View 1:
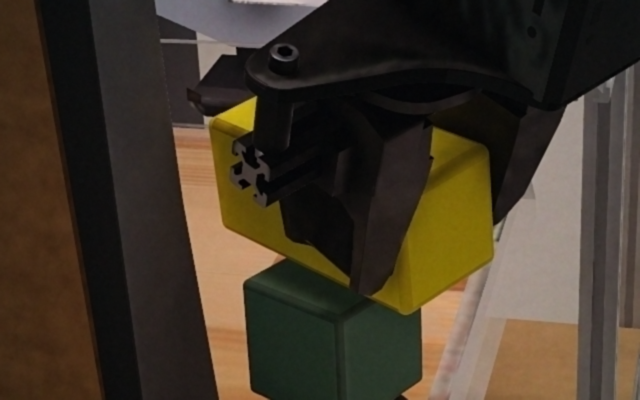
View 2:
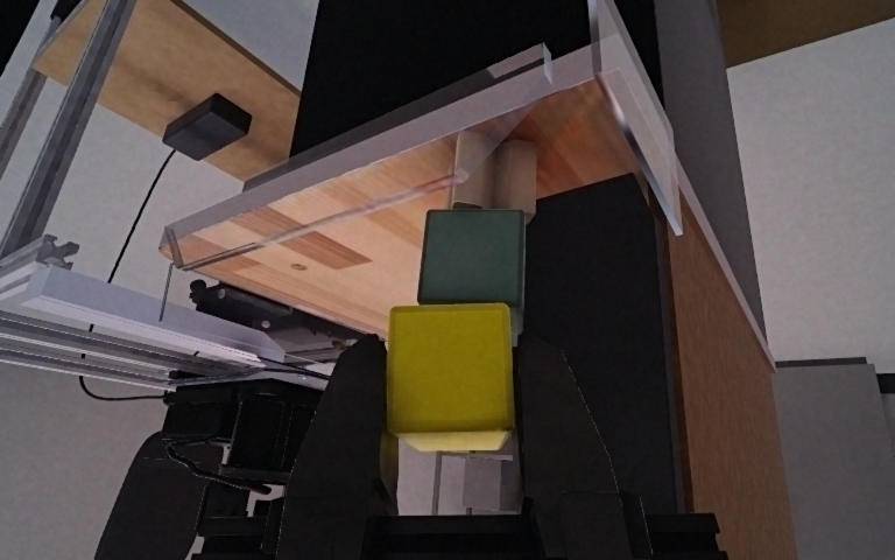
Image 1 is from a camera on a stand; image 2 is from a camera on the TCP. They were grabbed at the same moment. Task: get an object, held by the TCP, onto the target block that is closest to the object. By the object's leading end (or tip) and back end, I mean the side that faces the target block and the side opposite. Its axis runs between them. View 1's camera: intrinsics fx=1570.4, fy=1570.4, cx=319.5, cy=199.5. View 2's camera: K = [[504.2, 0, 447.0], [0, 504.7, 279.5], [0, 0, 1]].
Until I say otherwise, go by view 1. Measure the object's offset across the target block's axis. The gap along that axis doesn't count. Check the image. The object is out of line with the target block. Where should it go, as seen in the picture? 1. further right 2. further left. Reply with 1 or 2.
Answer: 2
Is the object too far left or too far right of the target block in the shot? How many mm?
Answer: Right, 5 mm
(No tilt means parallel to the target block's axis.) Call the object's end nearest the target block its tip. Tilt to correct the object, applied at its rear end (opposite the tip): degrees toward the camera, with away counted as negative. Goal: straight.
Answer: -4°
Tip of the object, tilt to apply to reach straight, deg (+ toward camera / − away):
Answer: 4°
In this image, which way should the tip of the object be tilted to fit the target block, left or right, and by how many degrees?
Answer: Left, 3 degrees
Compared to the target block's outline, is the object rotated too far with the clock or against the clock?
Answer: with
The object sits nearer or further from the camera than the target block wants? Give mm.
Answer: Further, 2 mm.
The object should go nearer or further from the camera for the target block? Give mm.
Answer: Nearer, 2 mm.
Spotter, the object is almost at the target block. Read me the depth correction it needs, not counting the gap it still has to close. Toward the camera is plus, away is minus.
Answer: +2 mm
